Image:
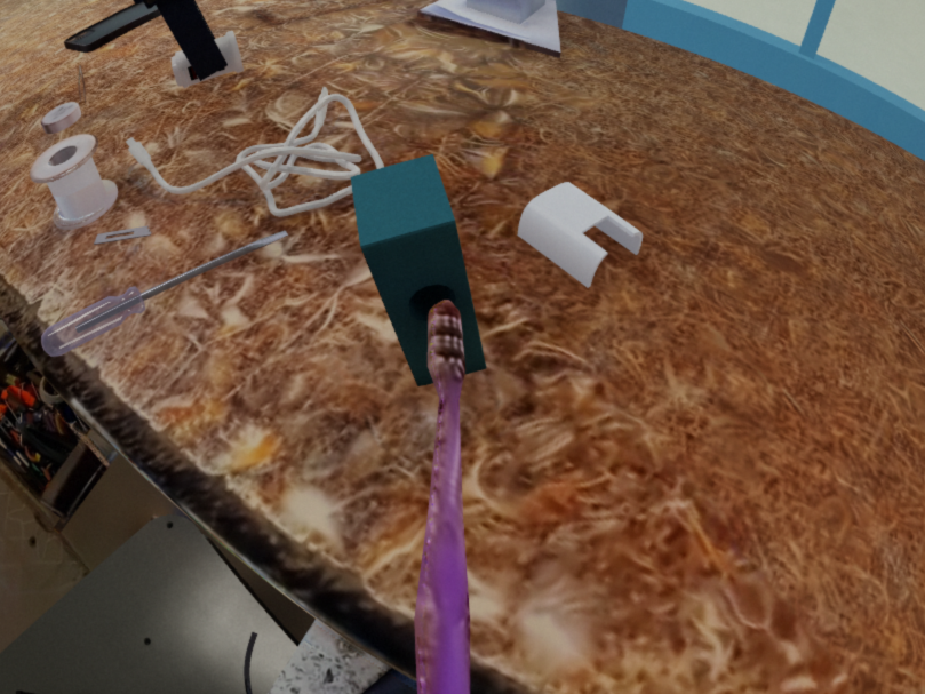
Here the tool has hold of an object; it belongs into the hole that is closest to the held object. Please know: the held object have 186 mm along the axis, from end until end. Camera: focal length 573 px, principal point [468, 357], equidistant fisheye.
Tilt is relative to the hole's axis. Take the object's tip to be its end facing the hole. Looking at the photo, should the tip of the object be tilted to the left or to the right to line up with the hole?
To the left.
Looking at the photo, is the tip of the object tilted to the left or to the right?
To the right.
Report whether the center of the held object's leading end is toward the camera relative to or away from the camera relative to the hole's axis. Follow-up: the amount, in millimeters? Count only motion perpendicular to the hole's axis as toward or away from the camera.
1.6 mm toward
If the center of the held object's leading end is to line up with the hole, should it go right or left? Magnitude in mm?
4.5 mm left
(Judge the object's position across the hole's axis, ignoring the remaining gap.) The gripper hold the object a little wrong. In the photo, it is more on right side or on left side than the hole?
Right side
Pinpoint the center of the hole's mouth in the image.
[431, 303]
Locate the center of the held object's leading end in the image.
[444, 306]
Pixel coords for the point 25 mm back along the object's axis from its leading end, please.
[444, 364]
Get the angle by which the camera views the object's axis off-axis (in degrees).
51
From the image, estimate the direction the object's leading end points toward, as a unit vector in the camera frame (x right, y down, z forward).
[-0.02, -0.83, 0.56]
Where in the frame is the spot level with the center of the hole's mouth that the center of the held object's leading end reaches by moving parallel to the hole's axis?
[442, 297]
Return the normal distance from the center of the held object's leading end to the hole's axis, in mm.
4.8
